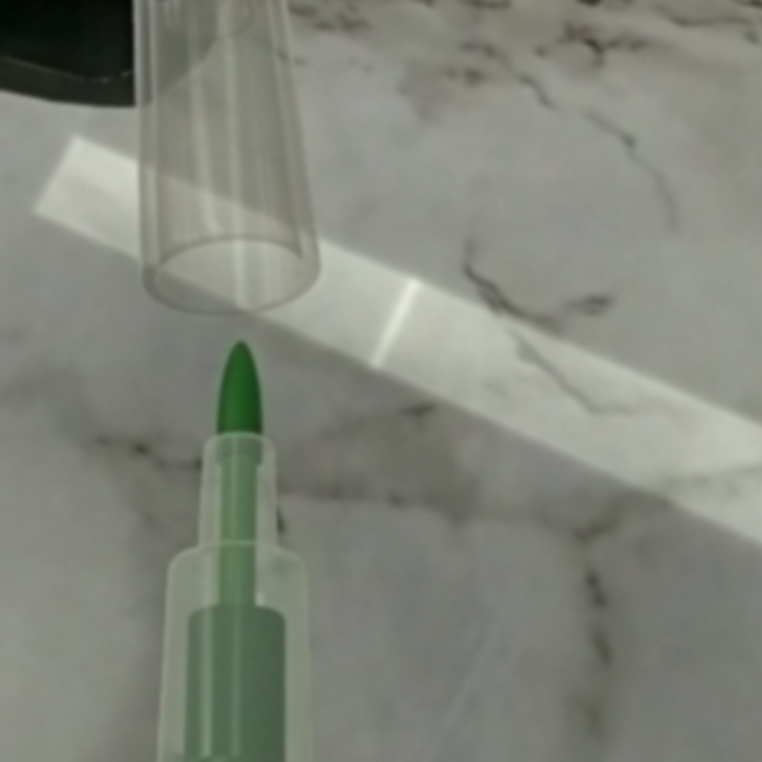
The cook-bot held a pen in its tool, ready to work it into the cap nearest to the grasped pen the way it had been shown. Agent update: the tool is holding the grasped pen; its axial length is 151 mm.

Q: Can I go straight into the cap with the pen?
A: Not yet. Tilt the pen's back end 5° to the right, pivoting on its leading end. Shift the pen 2.3 mm nearer to the camera. Then push it straight in.
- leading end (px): (241, 341)
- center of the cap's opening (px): (231, 277)
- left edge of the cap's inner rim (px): (157, 283)
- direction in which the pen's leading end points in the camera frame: [0.00, -0.84, 0.54]
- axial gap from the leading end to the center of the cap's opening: 3.0 mm
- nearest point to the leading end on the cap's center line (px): (235, 324)
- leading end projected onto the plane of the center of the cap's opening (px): (237, 294)
